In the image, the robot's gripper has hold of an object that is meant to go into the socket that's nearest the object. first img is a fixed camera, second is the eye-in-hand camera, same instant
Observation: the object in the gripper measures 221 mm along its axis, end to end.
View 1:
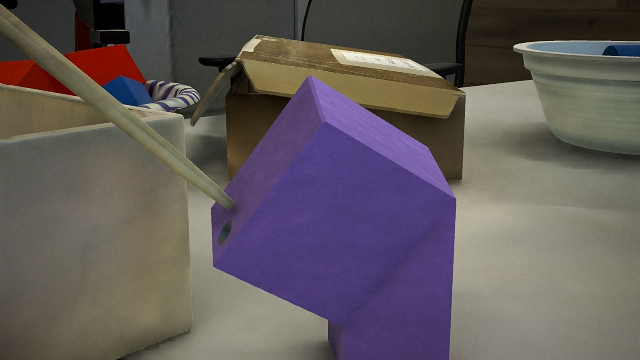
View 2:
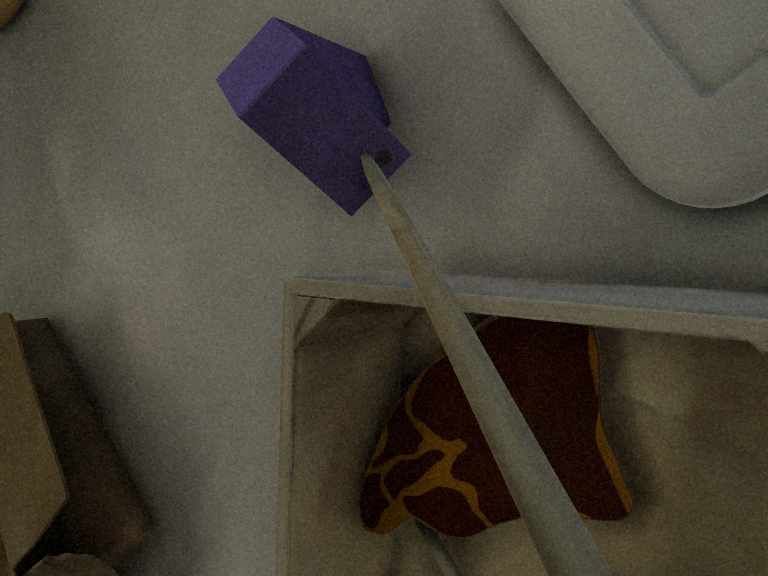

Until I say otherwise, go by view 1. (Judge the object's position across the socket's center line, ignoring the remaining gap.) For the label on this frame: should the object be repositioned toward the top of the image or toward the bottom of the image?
Bottom
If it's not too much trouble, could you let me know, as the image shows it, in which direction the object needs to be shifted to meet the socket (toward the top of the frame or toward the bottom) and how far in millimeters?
Toward the bottom of the frame, 6.3 mm
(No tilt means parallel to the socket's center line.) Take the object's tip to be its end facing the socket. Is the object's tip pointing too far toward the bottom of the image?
Yes
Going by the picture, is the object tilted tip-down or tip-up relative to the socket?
tip-down
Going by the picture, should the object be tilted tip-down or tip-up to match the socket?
tip-up
